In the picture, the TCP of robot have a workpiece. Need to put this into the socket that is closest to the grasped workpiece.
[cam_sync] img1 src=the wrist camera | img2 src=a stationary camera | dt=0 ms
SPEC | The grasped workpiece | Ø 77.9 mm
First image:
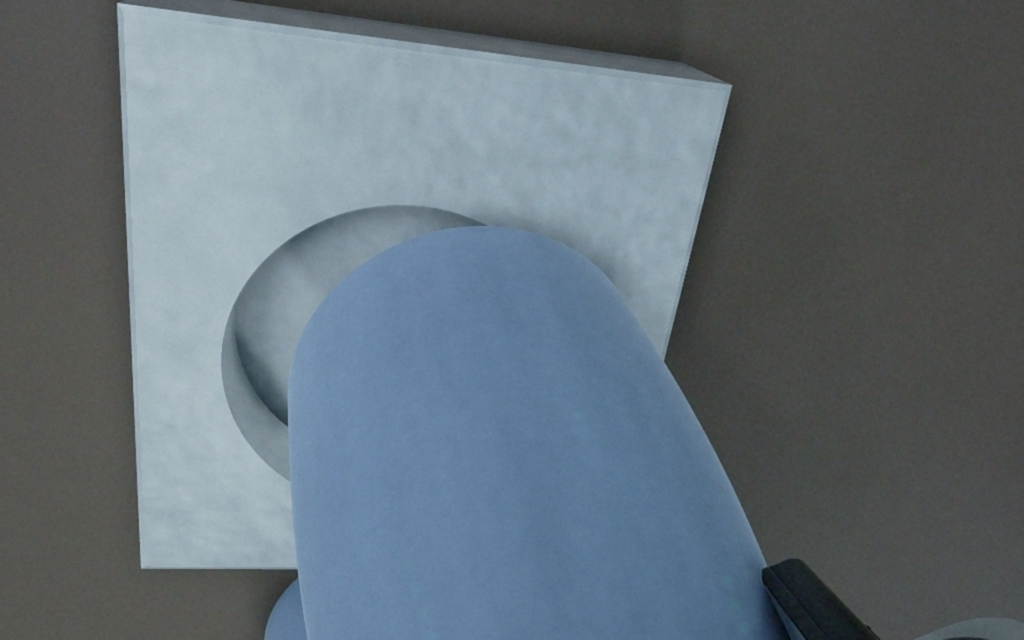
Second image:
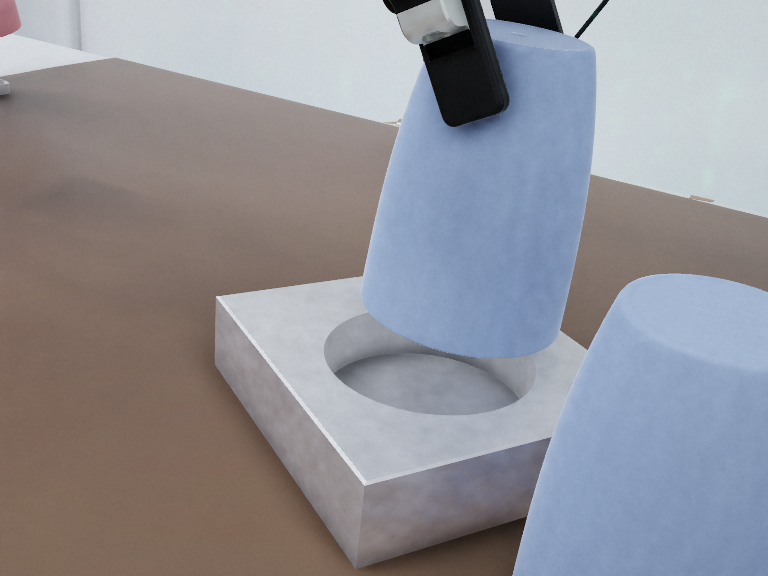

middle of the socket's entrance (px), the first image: (401, 370)
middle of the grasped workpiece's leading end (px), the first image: (470, 390)
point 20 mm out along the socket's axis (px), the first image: (405, 415)
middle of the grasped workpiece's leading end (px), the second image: (459, 307)
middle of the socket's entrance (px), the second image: (430, 356)
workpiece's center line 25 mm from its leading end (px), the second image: (472, 248)
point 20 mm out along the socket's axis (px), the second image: (436, 309)
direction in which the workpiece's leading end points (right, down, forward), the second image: [-0.16, 0.89, 0.42]
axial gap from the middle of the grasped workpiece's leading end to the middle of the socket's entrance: 16.3 mm
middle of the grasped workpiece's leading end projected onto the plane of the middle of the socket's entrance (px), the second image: (454, 344)
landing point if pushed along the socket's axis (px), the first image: (462, 356)
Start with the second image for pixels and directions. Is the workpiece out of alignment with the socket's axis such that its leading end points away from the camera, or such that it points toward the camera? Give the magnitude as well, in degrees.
1° toward
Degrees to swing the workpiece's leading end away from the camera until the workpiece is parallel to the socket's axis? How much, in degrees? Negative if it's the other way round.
1
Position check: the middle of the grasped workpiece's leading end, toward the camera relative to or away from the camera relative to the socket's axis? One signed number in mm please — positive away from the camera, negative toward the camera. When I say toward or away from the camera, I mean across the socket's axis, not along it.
12.0
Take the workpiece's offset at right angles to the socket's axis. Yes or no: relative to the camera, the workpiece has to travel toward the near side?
Yes
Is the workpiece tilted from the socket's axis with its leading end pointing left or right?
left
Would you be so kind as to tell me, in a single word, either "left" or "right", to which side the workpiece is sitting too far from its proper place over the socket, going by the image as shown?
right
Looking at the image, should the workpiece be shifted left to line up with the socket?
Yes
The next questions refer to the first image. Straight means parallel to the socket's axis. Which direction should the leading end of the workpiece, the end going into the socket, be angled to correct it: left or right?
right
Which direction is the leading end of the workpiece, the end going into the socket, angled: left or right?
left
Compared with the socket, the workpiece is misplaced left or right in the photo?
Right
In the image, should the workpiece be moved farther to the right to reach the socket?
No
